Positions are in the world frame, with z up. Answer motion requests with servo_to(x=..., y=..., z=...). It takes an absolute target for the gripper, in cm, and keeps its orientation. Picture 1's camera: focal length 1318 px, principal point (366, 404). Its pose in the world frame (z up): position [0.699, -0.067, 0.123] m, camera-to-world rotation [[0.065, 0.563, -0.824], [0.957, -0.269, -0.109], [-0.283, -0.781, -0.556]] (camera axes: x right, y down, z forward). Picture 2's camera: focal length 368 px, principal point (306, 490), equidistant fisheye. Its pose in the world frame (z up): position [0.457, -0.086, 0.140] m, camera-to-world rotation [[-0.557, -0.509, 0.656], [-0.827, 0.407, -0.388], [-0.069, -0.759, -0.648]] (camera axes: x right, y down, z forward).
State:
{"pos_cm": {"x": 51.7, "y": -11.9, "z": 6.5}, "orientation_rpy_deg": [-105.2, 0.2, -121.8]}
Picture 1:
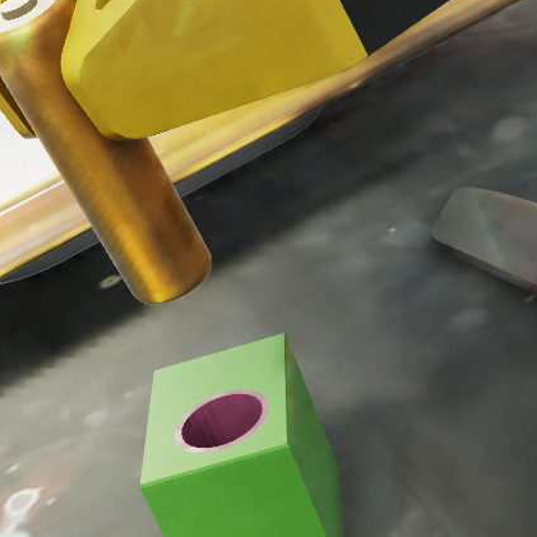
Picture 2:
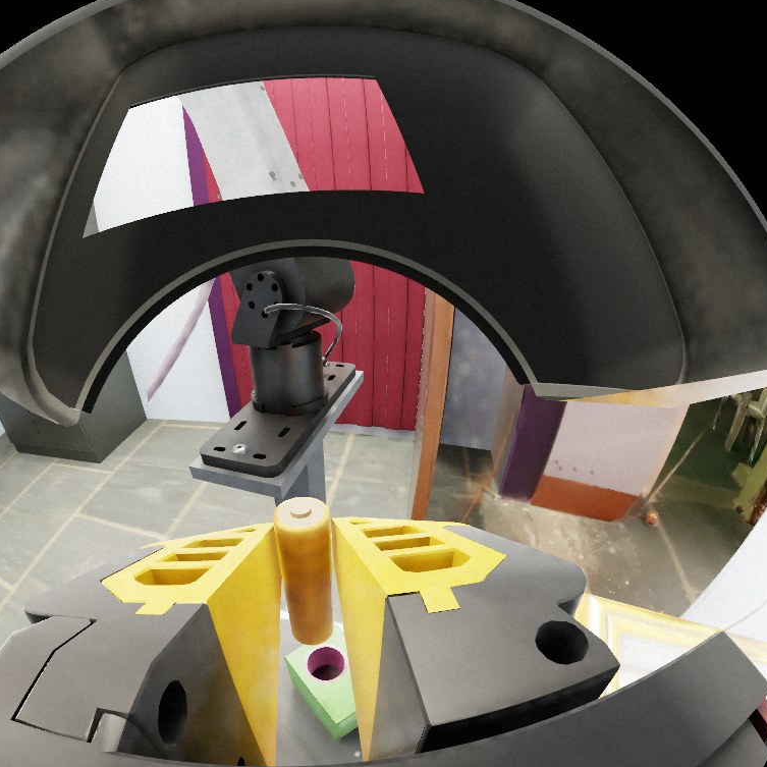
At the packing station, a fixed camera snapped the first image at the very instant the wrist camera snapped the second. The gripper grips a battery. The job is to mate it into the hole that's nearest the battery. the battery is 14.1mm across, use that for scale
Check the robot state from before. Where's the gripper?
{"x": 51.7, "y": -11.9, "z": 6.5}
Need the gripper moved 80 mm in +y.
servo_to(x=51.7, y=-3.9, z=6.5)
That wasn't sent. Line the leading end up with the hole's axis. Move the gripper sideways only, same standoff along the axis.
servo_to(x=51.5, y=-12.2, z=6.5)
